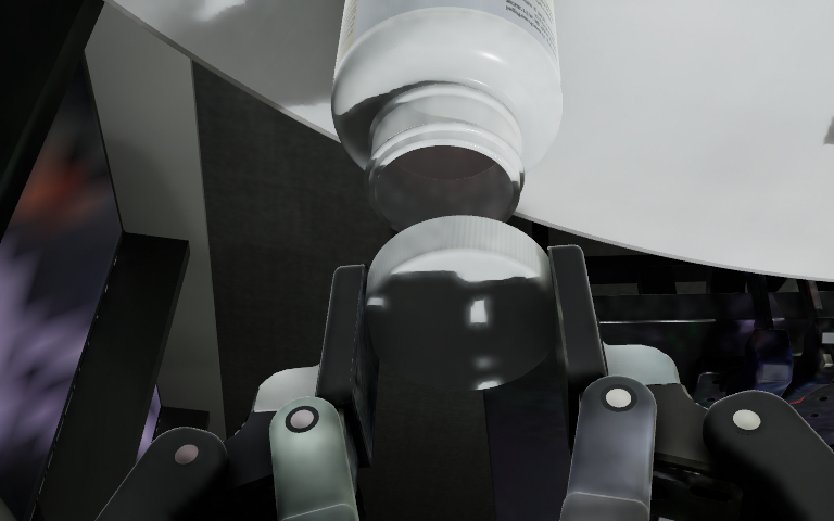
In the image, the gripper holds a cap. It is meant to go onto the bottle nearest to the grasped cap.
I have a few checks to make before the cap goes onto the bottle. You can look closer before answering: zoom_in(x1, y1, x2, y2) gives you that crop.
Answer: zoom_in(310, 50, 630, 370)
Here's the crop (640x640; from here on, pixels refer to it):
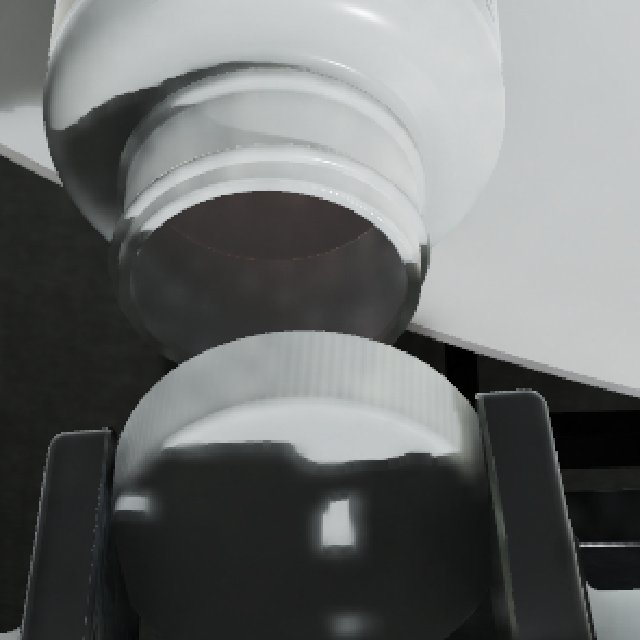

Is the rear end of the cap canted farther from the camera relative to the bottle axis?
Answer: no

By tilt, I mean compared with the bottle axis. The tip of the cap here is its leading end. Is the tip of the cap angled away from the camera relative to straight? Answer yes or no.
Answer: yes

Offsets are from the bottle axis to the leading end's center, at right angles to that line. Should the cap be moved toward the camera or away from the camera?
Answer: toward the camera

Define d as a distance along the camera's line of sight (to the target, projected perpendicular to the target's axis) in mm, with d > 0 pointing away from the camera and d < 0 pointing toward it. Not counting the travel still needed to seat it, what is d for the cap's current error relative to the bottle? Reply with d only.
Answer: 3

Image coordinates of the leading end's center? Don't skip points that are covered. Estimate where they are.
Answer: (302, 480)

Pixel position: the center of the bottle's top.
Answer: (268, 291)

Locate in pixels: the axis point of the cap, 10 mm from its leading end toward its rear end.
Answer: (303, 546)

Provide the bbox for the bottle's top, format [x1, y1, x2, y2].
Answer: [119, 182, 422, 387]

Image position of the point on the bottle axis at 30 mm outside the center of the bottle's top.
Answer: (263, 506)

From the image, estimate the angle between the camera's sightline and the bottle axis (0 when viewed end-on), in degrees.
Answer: 48

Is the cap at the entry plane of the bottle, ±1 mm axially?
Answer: no

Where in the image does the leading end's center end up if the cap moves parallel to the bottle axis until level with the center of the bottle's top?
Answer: (304, 310)

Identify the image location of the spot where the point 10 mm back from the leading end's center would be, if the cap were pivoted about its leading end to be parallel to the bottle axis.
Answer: (302, 559)
